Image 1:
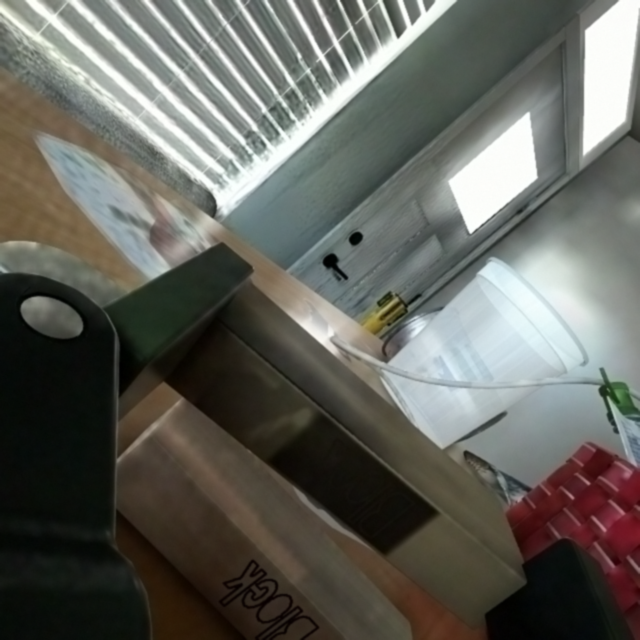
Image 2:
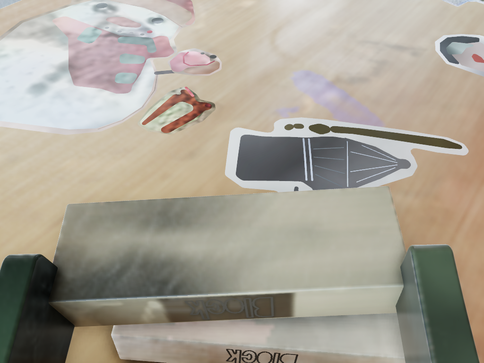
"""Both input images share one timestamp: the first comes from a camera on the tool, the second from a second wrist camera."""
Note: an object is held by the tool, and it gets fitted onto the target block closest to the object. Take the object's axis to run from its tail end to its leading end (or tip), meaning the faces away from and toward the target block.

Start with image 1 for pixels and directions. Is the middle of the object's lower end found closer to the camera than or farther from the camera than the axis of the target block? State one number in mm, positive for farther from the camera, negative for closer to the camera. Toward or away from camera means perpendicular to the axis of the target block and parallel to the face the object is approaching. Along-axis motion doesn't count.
-3.7
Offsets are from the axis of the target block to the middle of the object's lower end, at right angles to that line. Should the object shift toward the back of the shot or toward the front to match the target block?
Toward the back
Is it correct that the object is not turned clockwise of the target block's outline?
Yes
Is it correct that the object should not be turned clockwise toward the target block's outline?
No
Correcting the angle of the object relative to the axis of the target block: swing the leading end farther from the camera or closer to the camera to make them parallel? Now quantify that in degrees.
8° closer
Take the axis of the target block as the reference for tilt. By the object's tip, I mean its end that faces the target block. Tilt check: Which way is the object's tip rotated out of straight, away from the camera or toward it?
The tip is rotated 8° away from the camera.
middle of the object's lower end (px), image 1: [328, 470]
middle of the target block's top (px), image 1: [300, 543]
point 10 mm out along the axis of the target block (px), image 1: [337, 514]
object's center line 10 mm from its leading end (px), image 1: [364, 438]
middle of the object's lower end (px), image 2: [231, 271]
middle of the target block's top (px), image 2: [262, 302]
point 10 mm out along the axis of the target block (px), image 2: [265, 282]
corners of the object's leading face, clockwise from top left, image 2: [87, 234], [379, 219], [401, 313], [67, 328]
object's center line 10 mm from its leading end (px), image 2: [227, 250]
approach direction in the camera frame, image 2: [-0.03, 0.68, 0.73]
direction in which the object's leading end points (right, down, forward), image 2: [0.07, 0.60, 0.80]
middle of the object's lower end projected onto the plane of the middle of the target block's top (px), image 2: [230, 302]
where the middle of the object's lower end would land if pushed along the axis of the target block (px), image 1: [271, 515]
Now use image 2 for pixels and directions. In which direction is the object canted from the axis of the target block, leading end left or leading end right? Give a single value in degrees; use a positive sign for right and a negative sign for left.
5
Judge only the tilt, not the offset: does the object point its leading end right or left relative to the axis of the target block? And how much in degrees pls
5° right
